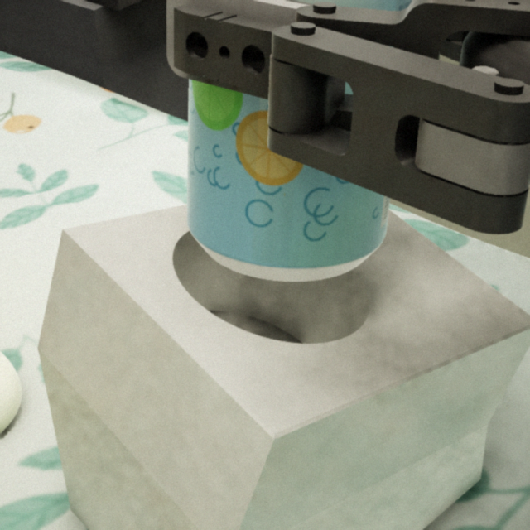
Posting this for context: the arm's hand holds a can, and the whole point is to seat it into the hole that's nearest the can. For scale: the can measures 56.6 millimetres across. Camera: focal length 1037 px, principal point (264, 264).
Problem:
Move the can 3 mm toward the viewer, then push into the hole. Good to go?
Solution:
No. Swing the can's back end 14° to the right and 3° toward the viewer, pivoting on its leading end. Then make that move, and slide it straight in.
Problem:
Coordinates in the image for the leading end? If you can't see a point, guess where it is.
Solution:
(285, 243)
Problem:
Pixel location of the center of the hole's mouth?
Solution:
(272, 277)
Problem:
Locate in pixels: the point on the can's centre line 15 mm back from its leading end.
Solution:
(288, 195)
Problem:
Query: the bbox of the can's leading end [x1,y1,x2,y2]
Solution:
[199, 208, 370, 284]
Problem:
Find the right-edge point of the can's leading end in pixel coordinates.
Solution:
(370, 253)
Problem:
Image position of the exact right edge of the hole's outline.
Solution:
(368, 311)
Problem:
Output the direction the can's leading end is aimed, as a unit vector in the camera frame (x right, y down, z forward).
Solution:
[-0.05, 0.89, 0.46]
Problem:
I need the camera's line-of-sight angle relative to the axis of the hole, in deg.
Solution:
58
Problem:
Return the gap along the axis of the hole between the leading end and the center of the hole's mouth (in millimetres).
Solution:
11
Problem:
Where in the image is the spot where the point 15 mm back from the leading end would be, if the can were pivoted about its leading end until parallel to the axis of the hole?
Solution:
(300, 199)
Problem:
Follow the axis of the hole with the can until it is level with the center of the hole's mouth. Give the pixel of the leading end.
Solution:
(274, 273)
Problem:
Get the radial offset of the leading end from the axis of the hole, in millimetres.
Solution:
3
